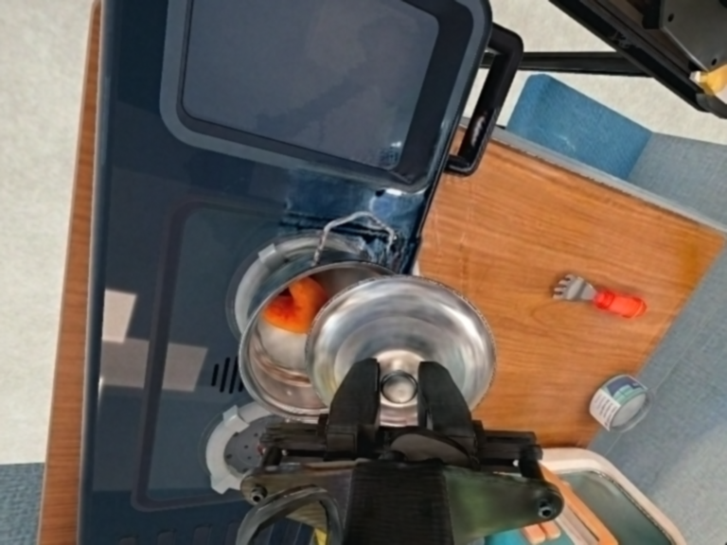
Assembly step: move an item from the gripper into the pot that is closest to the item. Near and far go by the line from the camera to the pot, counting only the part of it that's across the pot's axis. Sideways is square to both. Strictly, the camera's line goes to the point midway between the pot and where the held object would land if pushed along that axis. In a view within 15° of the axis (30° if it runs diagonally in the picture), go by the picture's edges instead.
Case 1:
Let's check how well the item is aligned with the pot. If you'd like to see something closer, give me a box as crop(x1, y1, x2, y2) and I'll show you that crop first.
crop(70, 40, 510, 480)
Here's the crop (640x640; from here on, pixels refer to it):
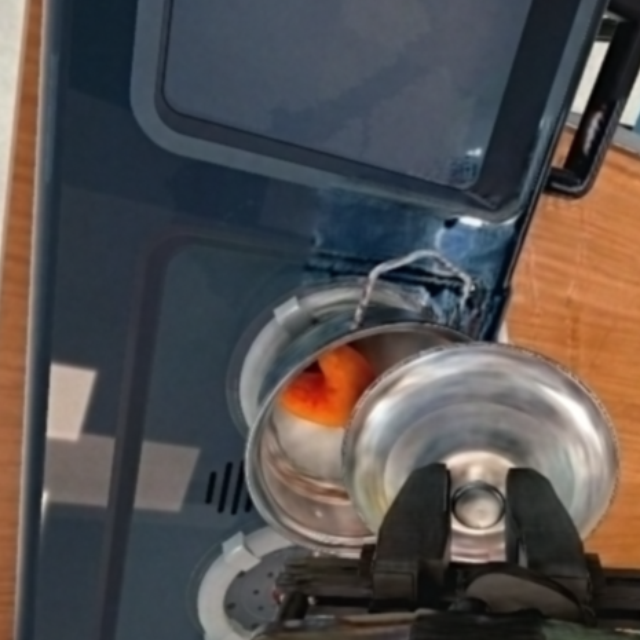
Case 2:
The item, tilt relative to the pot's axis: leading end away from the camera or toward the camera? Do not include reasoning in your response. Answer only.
away
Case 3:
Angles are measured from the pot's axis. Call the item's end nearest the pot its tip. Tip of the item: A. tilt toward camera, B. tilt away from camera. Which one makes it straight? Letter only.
A
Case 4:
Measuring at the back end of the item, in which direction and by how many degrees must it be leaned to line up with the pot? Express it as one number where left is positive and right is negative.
-20.0°
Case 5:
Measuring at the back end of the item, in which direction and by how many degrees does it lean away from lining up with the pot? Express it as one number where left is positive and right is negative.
+20.0°
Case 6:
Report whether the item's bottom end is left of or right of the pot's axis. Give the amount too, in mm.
right, 24 mm
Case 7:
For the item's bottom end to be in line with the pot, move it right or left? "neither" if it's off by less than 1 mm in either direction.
left
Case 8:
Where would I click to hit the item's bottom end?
[478, 466]
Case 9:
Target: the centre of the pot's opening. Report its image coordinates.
[389, 447]
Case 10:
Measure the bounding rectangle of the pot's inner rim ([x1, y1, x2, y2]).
[249, 327, 508, 551]
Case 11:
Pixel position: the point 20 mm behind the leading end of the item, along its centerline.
[478, 502]
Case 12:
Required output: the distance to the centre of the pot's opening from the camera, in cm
22.3 cm
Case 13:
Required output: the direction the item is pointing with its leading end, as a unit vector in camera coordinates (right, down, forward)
[0.08, -0.37, 0.92]
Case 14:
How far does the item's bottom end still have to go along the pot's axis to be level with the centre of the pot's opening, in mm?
21 mm
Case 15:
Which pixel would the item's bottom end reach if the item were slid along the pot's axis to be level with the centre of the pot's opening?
[455, 431]
